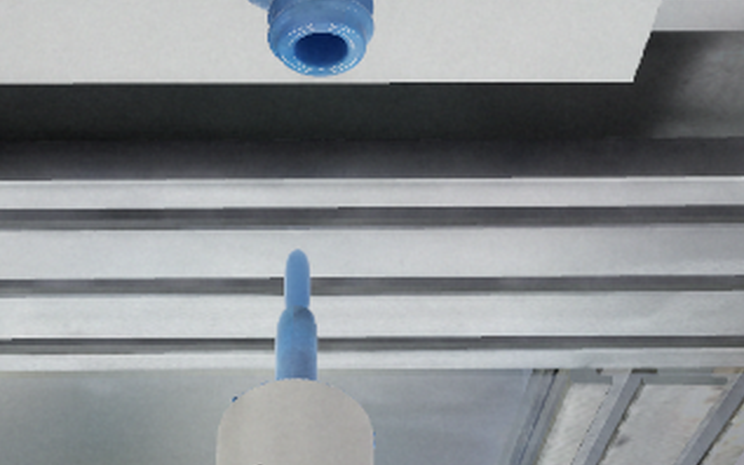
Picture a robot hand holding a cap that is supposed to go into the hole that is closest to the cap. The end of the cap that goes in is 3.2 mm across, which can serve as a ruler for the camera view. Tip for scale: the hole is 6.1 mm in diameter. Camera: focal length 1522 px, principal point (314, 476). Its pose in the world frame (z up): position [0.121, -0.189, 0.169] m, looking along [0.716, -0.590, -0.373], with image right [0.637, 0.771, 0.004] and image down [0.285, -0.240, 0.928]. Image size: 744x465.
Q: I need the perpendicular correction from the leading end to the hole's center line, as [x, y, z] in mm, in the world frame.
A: [-9.9, 12.0, 0.0]

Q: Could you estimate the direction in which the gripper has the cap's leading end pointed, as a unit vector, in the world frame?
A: [0.33, -0.27, -0.91]

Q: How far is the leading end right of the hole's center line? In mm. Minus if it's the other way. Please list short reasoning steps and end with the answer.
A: Leading end at (297, 253), hole at (321, 50)
Gap along the axis ≈ 18.5 mm
Pushed straight in, it lands at (297, 126)
Its miss has a component of 23.8 px left
Scale that way ≈ 8.13 px/mm
Offset = 23.8 / 8.13 = 2.9 mm
Answer: -2.9

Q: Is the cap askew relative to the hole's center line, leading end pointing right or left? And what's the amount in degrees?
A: 0 degrees

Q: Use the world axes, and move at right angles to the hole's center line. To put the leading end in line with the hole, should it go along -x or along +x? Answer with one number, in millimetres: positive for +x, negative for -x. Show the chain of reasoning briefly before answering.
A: Move right ≈ 2.9 mm, along [0.64, 0.77, 0.00]
Move farther from the camera ≈ -15.3 mm, along [0.77, -0.64, 0.00]
x: 2.9 × 0.64 + -15.3 × 0.77 = -9.9 mm
Answer: -9.9

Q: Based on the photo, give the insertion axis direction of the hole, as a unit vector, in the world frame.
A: [0.00, 0.00, -1.00]

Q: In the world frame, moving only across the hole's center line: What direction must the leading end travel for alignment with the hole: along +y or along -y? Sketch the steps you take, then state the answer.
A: Move right ≈ 2.9 mm, along [0.64, 0.77, 0.00]
Move farther from the camera ≈ -15.3 mm, along [0.77, -0.64, 0.00]
y: 2.9 × 0.77 + -15.3 × -0.64 = 12.0 mm
Answer: +y

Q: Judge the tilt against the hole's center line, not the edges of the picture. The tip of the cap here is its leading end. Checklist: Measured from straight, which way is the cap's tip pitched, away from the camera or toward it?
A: The tip is pitched 25° away from the camera.

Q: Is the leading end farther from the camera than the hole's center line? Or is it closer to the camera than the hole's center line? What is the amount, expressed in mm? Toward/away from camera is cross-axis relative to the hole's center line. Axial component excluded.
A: 15.3 mm farther

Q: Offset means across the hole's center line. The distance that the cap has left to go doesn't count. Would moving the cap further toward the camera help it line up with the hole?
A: Yes
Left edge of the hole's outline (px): (294, 50)
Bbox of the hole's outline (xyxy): [295, 33, 347, 66]
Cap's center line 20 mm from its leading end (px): (296, 354)
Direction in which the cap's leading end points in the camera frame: [0.00, -0.68, 0.73]
